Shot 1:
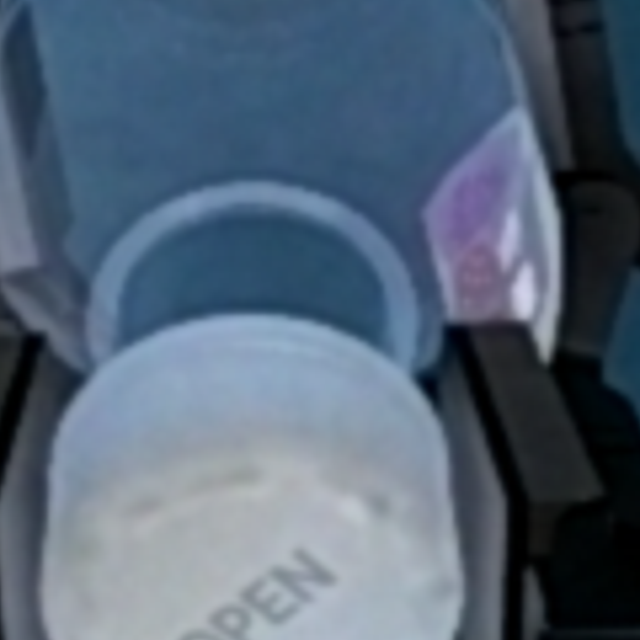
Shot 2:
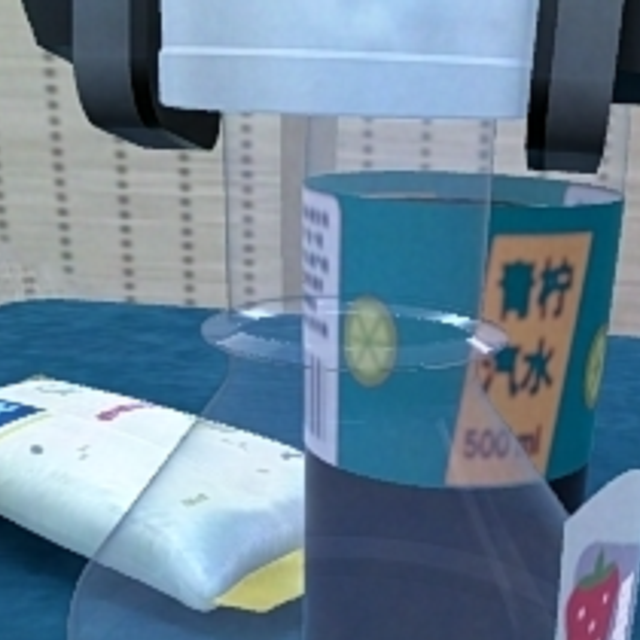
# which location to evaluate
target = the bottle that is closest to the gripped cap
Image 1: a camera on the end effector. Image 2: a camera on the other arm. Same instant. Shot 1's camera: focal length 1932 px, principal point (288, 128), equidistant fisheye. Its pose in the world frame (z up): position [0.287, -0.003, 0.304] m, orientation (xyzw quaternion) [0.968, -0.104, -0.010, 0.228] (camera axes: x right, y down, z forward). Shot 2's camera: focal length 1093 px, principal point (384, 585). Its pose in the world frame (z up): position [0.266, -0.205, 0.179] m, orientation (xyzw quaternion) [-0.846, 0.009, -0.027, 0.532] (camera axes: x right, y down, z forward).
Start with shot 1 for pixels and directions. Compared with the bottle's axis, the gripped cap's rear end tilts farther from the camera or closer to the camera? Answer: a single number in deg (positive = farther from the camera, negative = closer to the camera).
-0.7
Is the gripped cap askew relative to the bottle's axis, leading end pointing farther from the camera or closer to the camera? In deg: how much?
Farther, 0.7 deg
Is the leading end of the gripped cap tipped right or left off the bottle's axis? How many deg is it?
Right, 0.2 deg
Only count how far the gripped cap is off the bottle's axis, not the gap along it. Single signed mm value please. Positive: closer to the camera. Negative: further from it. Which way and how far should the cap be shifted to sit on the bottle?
2.4
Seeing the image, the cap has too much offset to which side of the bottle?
The left
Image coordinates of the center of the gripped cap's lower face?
(249, 483)
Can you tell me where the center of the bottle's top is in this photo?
(254, 337)
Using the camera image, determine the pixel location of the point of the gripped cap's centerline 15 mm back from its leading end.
(251, 597)
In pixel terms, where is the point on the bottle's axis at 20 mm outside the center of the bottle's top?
(257, 468)
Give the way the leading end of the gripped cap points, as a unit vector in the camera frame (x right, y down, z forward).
[-0.02, -0.43, 0.90]
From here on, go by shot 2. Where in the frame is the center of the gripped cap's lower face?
(349, 111)
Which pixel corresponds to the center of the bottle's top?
(356, 318)
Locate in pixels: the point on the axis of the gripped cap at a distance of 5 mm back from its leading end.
(351, 48)
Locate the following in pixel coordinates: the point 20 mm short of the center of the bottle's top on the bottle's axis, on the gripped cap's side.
(362, 96)
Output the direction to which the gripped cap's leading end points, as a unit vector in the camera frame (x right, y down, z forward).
[-0.03, 0.91, 0.42]
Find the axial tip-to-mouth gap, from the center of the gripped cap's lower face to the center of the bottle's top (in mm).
18.8 mm
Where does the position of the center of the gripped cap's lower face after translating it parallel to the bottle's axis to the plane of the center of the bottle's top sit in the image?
(345, 322)
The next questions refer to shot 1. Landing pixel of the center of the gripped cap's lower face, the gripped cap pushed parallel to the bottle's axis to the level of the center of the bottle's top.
(247, 359)
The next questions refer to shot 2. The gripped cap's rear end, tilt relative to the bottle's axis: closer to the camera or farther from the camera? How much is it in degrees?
Farther, 0.7 deg
